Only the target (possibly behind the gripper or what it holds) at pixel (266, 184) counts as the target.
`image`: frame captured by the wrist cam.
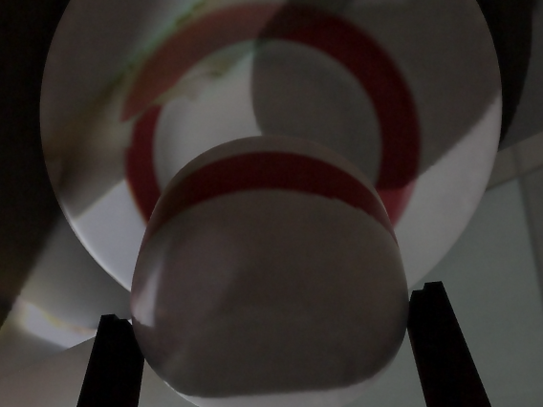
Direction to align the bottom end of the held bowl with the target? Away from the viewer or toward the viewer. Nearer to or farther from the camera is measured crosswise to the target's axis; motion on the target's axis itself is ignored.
toward
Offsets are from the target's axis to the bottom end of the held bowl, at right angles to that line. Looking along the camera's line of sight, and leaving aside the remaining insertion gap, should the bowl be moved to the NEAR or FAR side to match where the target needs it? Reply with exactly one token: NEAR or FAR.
NEAR
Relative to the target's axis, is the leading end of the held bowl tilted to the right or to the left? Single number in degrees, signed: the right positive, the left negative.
+1
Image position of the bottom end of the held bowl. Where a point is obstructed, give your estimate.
(268, 248)
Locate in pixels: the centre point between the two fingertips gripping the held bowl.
(266, 317)
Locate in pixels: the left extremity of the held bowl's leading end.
(154, 250)
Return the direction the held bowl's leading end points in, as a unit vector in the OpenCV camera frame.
[0.04, -0.62, 0.78]
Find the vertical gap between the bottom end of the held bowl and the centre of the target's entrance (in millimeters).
33 mm
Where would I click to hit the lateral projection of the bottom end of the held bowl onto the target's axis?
(267, 229)
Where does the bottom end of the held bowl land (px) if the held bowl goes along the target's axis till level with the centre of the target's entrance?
(267, 202)
